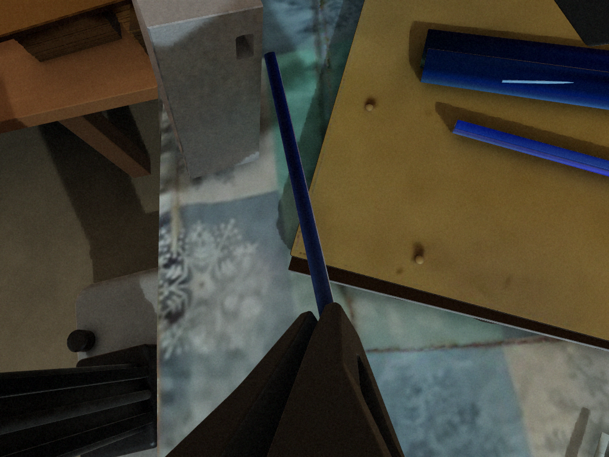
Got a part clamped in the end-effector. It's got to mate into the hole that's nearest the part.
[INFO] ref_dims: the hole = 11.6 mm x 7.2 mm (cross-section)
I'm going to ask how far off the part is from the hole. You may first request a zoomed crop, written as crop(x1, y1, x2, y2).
crop(190, 10, 310, 130)
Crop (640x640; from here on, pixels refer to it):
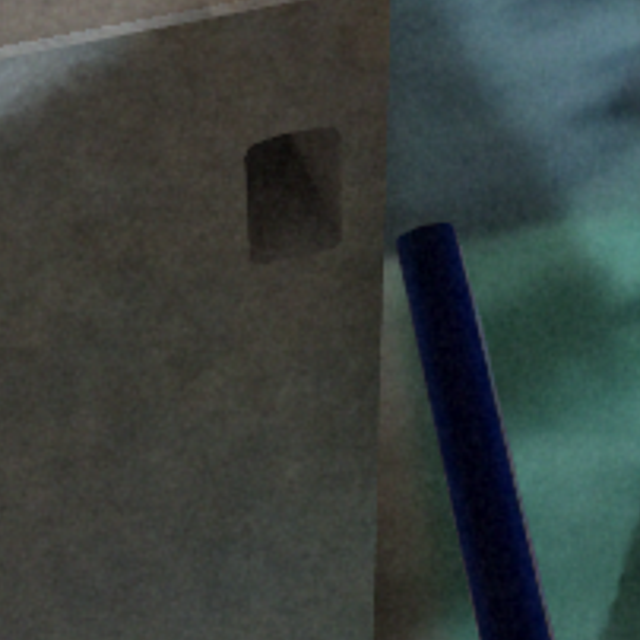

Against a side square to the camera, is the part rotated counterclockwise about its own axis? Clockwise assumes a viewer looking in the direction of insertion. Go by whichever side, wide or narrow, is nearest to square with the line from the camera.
Yes

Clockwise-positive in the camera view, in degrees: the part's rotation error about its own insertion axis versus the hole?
-15°

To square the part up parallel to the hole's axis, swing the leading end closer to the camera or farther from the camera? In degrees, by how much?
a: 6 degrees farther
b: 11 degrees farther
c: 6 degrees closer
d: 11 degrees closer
d

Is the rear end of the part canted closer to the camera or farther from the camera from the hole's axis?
Closer

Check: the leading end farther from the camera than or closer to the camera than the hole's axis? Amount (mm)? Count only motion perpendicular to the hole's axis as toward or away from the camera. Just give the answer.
6.6 mm farther

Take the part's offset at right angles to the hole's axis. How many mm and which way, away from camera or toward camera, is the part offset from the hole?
6.6 mm away from the camera.

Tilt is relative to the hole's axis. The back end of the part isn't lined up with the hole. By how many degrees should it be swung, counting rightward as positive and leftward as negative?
+9°

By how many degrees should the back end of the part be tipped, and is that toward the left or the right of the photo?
9°, toward the right.

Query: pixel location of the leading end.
(436, 273)

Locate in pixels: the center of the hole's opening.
(294, 196)

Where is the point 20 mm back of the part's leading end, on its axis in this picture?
(479, 466)

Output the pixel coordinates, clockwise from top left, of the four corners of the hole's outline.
(244, 141), (341, 121), (340, 247), (249, 268)

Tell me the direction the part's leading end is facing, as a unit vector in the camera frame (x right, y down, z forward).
[-0.19, -0.86, 0.47]

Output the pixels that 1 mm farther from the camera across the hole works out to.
10.4

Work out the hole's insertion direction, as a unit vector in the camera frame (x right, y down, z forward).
[-0.38, -0.87, 0.31]

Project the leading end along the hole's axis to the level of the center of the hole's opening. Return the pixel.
(407, 212)
